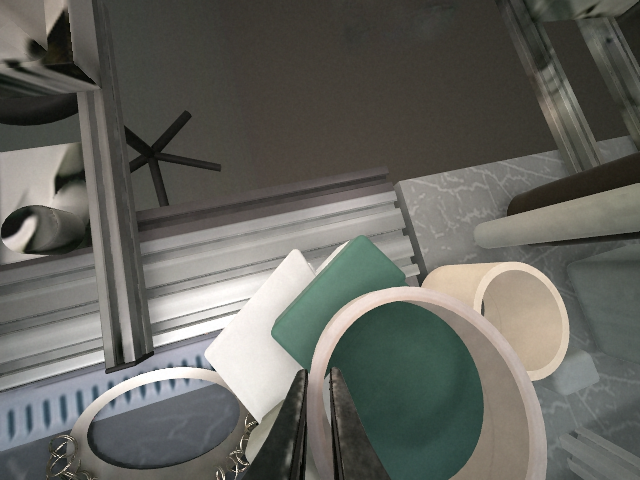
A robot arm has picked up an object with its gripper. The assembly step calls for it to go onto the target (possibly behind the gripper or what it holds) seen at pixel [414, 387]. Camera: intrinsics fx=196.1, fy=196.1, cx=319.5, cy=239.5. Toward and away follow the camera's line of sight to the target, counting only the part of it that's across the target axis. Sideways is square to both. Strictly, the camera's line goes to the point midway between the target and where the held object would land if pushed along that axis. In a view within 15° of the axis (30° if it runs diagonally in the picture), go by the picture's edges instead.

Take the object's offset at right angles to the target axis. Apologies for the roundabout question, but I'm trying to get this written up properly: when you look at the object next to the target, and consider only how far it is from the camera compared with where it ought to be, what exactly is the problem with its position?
It's too close to the camera

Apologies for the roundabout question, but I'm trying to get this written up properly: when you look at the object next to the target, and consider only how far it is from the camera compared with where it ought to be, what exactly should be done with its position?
Move it farther from the camera

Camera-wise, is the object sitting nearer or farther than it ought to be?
nearer

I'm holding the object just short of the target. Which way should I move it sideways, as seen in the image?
Right.

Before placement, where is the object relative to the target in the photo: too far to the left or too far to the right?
It's too far to the left.

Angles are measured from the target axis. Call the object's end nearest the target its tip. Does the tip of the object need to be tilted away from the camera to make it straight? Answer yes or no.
no

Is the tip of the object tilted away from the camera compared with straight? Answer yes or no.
yes

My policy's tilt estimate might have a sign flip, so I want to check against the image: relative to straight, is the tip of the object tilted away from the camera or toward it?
The tip is tilted away from the camera.
